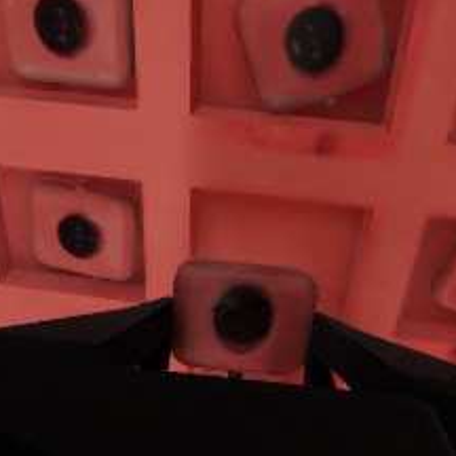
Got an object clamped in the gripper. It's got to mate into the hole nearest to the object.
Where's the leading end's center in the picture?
(242, 313)
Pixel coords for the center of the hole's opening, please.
(273, 262)
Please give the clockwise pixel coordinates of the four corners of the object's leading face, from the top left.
(176, 252), (321, 268), (300, 367), (171, 353)
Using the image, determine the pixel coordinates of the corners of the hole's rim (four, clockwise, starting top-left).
(190, 185), (377, 207), (347, 330), (186, 309)
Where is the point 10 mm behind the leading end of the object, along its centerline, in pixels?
(241, 329)
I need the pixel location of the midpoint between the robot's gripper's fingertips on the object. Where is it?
(241, 324)
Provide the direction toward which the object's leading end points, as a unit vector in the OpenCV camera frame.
[0.05, -0.51, 0.86]
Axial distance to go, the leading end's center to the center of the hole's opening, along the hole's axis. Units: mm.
35.1 mm
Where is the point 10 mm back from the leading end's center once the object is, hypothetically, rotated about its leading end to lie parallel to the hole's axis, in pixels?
(238, 331)
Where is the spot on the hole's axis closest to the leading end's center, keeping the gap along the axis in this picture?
(265, 314)
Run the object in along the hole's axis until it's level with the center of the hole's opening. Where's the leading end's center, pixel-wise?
(254, 262)
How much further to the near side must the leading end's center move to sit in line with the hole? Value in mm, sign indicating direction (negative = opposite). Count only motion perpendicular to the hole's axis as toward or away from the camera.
1.2
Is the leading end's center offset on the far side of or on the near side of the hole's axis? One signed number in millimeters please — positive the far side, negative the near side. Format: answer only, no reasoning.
1.2
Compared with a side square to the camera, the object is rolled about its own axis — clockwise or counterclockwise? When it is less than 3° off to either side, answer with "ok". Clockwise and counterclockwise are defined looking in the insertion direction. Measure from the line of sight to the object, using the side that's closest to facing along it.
Clockwise
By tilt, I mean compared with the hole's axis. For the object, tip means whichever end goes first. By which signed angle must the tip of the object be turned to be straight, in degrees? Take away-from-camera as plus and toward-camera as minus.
-4°
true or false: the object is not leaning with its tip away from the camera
false
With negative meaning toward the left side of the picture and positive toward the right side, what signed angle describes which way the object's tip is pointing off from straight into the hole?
-5°
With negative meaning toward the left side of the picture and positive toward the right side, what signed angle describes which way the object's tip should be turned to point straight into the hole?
+5°
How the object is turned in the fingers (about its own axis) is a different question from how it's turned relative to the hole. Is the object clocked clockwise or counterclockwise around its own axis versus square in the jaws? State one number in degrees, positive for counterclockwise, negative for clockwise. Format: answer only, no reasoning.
0
